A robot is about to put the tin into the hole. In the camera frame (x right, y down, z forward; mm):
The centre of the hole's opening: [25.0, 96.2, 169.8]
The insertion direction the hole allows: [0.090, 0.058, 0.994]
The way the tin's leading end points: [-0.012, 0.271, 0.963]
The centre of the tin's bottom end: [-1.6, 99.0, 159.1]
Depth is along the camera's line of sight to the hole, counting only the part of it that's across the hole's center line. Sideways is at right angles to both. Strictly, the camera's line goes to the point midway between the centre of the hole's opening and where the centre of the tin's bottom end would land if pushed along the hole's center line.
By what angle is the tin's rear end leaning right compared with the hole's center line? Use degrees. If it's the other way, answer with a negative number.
+5.2
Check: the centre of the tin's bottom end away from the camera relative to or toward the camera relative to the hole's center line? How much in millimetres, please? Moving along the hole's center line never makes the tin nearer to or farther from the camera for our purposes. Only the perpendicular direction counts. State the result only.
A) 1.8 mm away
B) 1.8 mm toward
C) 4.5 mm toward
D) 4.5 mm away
D
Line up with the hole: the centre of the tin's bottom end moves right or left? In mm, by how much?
Right, 25.4 mm
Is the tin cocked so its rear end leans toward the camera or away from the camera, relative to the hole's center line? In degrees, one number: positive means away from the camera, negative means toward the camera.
-12.7
